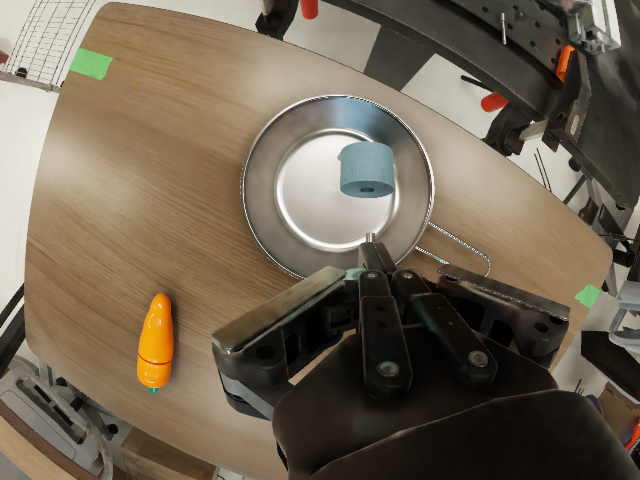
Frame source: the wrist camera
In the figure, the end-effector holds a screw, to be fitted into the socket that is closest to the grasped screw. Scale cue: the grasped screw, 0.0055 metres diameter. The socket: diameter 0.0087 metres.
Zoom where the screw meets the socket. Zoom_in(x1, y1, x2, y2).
zoom_in(320, 160, 420, 260)
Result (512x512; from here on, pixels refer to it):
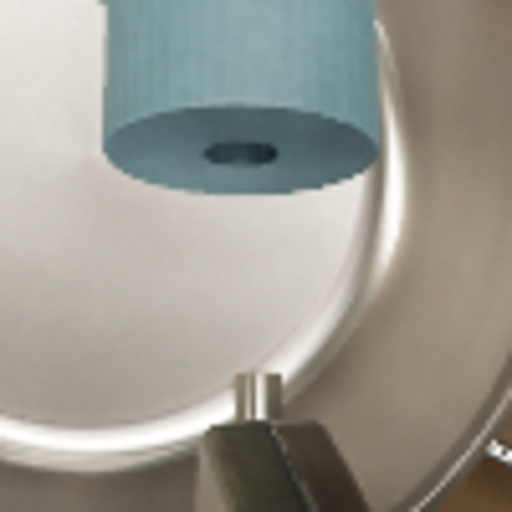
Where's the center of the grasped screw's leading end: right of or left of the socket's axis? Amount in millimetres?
Right, 2.0 mm
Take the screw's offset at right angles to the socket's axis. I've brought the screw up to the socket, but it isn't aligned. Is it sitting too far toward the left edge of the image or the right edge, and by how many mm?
The right edge, 2.0 mm
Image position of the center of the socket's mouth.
(240, 154)
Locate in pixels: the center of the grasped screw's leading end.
(256, 374)
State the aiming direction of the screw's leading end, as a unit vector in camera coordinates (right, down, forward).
[-0.03, -0.99, 0.10]
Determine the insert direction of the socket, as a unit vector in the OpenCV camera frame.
[0.04, -0.98, 0.17]
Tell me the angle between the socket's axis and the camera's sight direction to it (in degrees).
71°
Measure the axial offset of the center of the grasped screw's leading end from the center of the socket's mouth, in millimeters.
25.5 mm
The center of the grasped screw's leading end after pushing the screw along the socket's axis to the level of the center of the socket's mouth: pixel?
(258, 155)
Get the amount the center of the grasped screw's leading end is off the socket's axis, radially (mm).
2.1 mm
